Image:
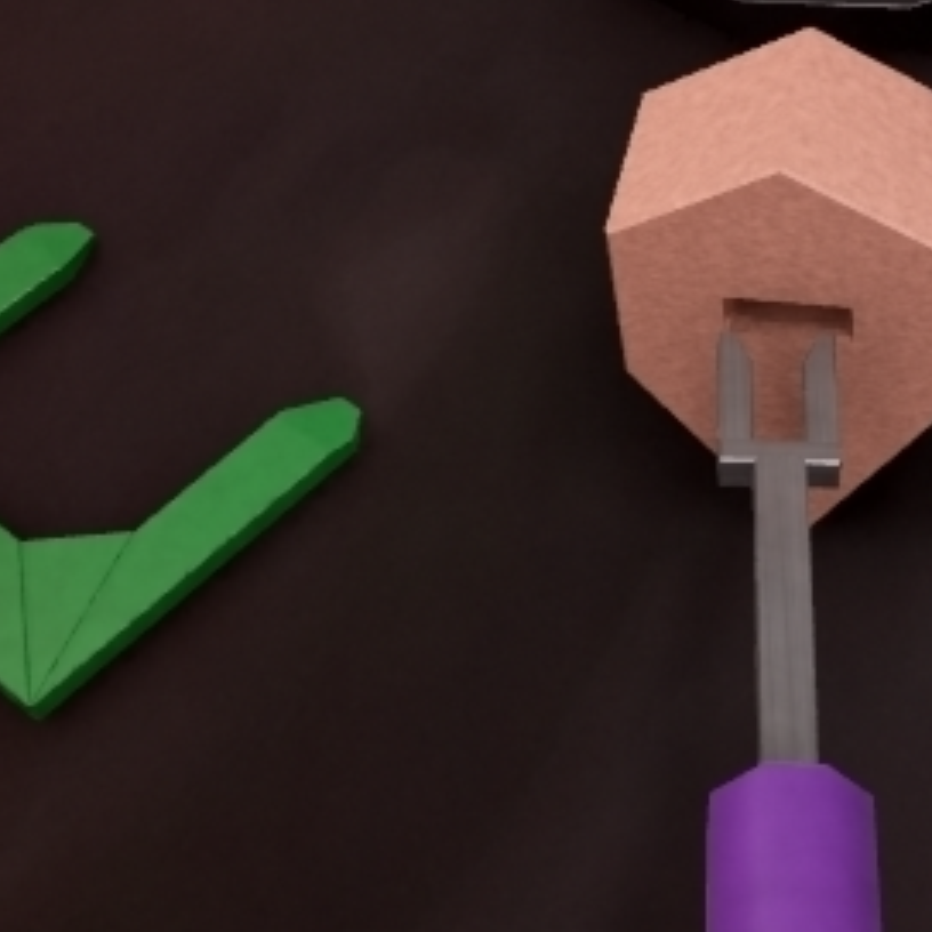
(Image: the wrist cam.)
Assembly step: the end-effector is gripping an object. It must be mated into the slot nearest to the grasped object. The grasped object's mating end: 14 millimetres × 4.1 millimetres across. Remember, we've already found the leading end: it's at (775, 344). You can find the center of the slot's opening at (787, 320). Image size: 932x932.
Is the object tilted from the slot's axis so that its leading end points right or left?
Left

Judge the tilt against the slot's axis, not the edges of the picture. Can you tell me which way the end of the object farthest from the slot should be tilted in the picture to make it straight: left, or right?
Left

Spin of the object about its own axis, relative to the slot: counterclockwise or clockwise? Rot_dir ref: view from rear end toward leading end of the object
Clockwise

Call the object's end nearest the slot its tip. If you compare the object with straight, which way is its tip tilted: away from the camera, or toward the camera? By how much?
Away from the camera, 8 degrees

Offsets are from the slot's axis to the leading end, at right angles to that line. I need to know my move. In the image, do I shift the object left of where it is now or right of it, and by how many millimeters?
Right of it, 0.8 mm

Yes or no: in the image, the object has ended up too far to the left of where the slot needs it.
Yes

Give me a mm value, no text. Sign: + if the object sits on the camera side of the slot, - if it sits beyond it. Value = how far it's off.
3.4

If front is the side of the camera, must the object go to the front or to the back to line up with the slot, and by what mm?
To the back, 3.4 mm.
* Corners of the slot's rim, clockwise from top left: (721, 296), (852, 307), (853, 343), (725, 331)
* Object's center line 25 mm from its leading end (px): (779, 492)
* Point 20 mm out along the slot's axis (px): (762, 443)
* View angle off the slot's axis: 48°
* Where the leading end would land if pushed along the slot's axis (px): (785, 300)
